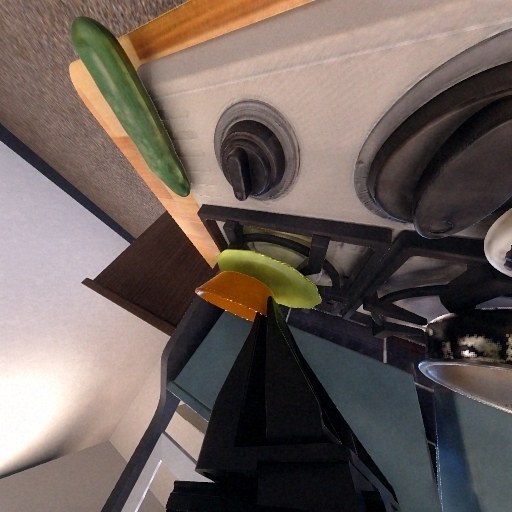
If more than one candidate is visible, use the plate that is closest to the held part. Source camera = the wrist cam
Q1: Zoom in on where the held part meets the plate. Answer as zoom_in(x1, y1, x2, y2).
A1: zoom_in(170, 190, 380, 400)
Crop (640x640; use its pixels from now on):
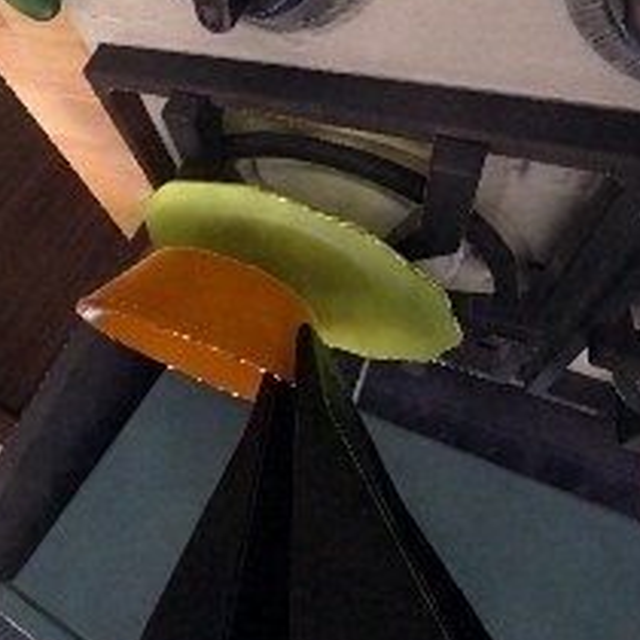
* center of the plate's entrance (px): [288, 286]
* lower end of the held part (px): [235, 286]
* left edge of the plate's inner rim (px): [172, 231]
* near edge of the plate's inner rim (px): [321, 232]
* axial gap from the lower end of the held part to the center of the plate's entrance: 5 mm
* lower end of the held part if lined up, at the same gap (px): [282, 300]
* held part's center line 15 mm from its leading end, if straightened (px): [214, 328]
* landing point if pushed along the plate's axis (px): [241, 272]

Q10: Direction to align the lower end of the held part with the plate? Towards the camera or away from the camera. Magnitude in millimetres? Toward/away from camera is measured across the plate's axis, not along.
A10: Unclear from this view: somewhere between 15 mm towards and 4 mm towards. A closer look or another angle would help.

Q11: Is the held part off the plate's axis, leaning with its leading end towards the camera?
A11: yes

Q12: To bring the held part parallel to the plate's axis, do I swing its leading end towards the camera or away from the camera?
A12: away

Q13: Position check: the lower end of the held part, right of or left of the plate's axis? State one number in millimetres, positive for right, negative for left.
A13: -15

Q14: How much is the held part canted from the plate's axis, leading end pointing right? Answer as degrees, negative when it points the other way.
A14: -4

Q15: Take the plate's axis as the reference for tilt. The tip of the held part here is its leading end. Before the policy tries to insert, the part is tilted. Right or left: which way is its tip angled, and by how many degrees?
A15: Left, 4 degrees
